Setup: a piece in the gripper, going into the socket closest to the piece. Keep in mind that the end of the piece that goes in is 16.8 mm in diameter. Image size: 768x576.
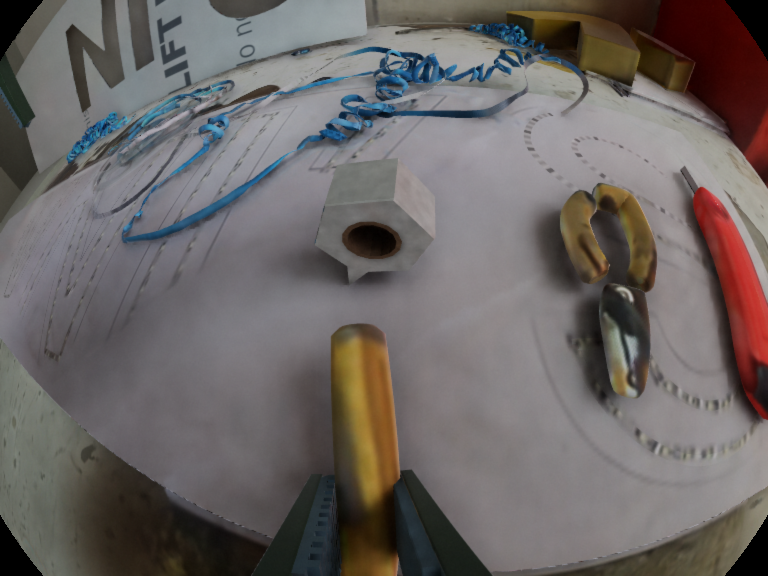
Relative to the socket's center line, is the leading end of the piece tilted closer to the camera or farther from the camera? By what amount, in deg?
Closer, 9°
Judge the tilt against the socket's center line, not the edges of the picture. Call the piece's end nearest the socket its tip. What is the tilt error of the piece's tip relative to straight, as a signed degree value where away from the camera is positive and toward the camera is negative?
-9°
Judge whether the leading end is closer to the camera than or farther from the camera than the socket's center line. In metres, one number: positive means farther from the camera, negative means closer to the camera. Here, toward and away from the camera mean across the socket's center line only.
-0.0025
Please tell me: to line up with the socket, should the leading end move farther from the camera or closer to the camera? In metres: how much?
Farther, 0.0025 m
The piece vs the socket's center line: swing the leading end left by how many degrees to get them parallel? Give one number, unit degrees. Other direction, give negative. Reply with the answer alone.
-8
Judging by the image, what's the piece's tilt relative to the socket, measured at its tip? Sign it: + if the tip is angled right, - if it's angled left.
-8°
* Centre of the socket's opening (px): [371, 241]
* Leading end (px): [358, 327]
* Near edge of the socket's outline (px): [374, 225]
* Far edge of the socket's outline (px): [369, 256]
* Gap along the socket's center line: 0.0335 m
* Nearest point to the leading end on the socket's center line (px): [358, 330]
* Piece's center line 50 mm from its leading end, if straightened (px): [336, 504]
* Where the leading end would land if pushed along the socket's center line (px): [371, 237]
